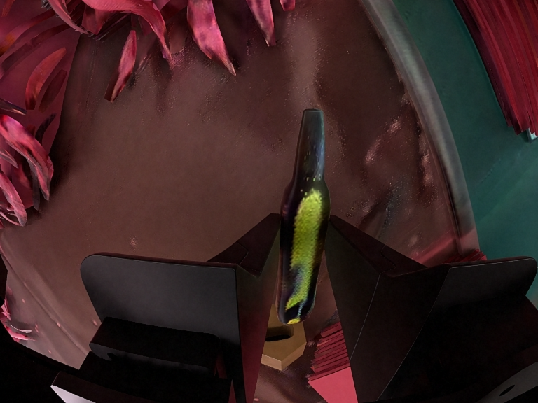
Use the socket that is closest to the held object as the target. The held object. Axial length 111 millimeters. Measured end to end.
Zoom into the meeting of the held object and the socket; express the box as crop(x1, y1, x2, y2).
crop(240, 210, 390, 360)
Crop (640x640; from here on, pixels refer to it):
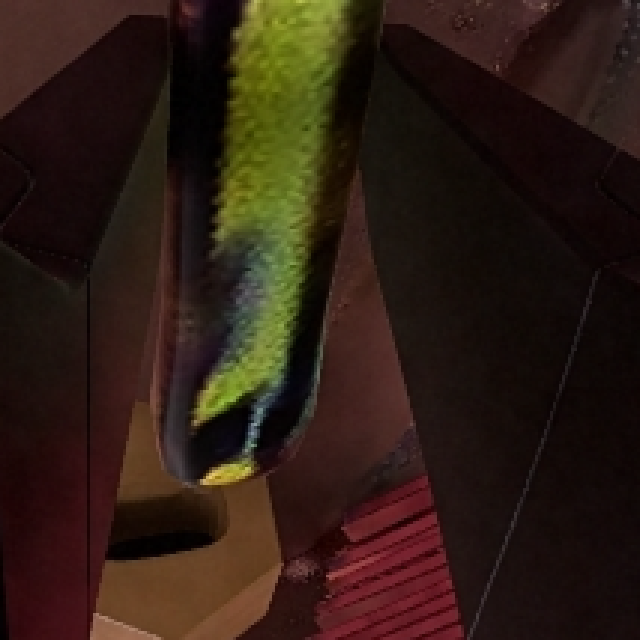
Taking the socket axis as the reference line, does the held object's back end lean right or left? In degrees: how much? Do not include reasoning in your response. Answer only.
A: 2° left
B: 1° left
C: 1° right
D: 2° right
D
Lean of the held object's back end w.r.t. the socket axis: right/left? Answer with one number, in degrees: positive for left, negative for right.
-2
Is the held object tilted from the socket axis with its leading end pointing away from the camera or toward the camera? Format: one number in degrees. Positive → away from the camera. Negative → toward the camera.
-14
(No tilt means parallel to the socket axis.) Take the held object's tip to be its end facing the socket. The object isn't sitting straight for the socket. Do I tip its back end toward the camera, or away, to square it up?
Toward
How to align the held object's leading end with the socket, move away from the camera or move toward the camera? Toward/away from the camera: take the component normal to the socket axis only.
Toward
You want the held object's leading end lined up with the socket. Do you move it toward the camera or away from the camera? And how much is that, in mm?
Toward, 1.8 mm
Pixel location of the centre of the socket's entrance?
(154, 517)
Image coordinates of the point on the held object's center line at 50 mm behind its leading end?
(258, 197)
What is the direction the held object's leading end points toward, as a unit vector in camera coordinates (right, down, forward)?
[-0.01, 0.84, 0.54]
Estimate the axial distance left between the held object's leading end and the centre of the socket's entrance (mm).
16.4 mm
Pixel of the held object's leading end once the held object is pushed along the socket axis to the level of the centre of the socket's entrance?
(219, 506)
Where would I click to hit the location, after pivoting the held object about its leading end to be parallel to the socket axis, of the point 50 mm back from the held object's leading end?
(241, 296)
